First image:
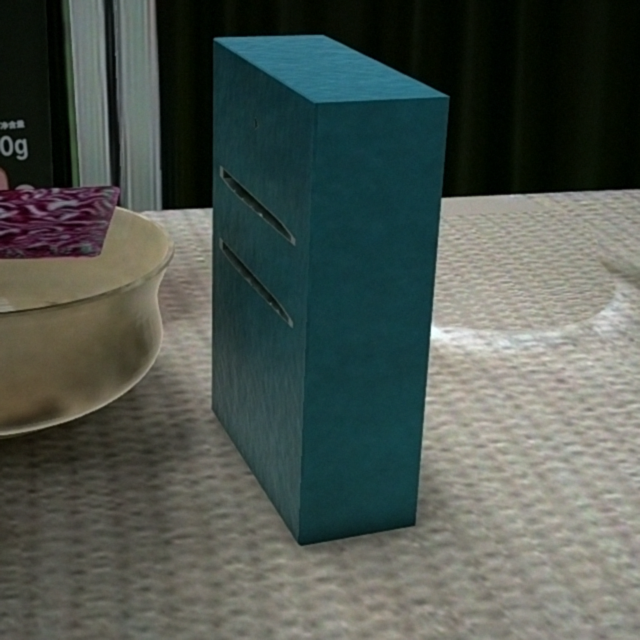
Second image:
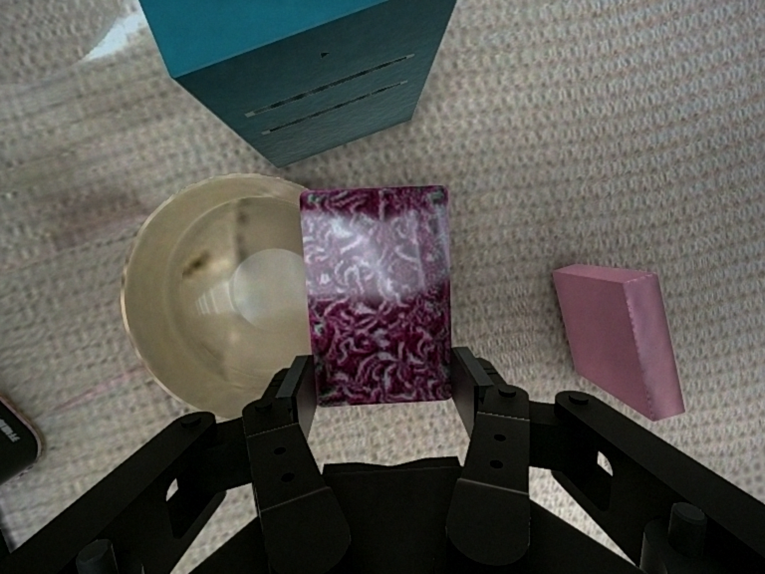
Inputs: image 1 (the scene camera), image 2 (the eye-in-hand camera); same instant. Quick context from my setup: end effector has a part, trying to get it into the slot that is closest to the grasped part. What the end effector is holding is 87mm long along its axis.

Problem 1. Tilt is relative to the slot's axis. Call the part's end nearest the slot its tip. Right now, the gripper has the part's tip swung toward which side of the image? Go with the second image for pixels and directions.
Right
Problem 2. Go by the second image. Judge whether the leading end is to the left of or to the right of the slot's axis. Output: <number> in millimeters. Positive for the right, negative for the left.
2.4
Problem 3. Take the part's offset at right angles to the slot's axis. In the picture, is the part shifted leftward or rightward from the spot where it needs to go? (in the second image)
It's shifted rightward.
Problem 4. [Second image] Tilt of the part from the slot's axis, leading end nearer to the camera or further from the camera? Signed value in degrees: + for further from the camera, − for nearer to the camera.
0
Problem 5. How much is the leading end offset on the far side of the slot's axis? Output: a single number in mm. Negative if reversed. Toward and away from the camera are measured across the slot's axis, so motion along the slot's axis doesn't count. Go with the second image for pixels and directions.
0.4
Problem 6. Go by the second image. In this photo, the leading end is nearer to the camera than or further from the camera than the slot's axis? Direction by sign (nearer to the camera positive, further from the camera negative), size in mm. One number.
-0.4
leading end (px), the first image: (111, 219)
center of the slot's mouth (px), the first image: (254, 204)
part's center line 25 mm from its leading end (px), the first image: (13, 219)
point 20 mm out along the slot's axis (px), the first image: (183, 210)
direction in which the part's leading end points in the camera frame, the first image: [1.00, -0.01, 0.06]
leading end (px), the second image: (374, 188)
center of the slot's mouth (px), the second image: (330, 85)
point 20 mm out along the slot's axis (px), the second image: (349, 138)
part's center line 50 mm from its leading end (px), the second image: (380, 316)
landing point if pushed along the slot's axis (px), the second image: (336, 83)
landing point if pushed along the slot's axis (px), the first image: (257, 208)
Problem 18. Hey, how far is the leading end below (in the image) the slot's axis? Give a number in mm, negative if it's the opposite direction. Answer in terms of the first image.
1.0
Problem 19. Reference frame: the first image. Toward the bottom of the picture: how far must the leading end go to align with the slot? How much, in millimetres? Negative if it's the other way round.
-1.0
